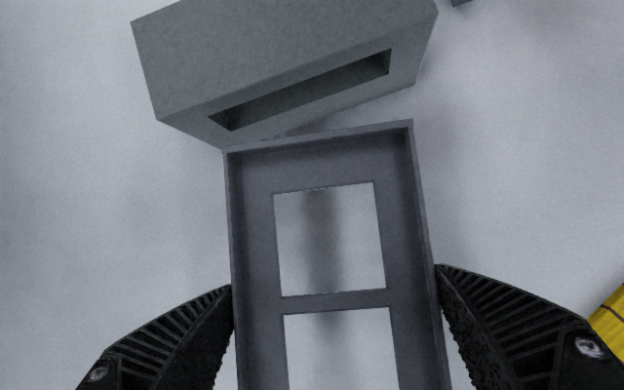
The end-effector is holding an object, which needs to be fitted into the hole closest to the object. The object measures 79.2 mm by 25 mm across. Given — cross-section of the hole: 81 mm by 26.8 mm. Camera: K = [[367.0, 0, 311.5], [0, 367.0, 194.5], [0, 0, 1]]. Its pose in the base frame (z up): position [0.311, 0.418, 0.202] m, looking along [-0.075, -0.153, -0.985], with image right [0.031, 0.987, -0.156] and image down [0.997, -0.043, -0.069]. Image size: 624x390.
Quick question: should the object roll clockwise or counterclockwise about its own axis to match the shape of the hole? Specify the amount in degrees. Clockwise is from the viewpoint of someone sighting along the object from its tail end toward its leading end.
counterclockwise, 1°

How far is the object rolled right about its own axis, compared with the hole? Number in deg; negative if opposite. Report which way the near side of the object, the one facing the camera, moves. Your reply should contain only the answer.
1

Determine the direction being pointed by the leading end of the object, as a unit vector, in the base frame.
[-0.99, -0.08, -0.07]

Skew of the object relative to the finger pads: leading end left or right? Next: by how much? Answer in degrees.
0°

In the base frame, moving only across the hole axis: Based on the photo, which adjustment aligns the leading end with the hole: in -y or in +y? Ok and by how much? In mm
-y, 0.3 mm

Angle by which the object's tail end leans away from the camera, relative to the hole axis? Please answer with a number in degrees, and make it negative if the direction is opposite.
-3

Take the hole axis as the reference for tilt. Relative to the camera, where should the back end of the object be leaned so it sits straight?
Away from the camera

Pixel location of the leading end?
(317, 141)

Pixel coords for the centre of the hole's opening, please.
(302, 94)

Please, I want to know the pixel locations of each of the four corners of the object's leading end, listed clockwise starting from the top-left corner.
(220, 146), (412, 117), (407, 136), (241, 160)

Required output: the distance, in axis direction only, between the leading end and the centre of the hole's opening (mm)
22.7 mm

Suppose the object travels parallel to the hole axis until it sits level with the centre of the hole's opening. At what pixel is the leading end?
(302, 94)

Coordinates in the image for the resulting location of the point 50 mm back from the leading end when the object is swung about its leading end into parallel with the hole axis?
(352, 251)

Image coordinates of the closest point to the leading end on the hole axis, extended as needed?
(317, 141)
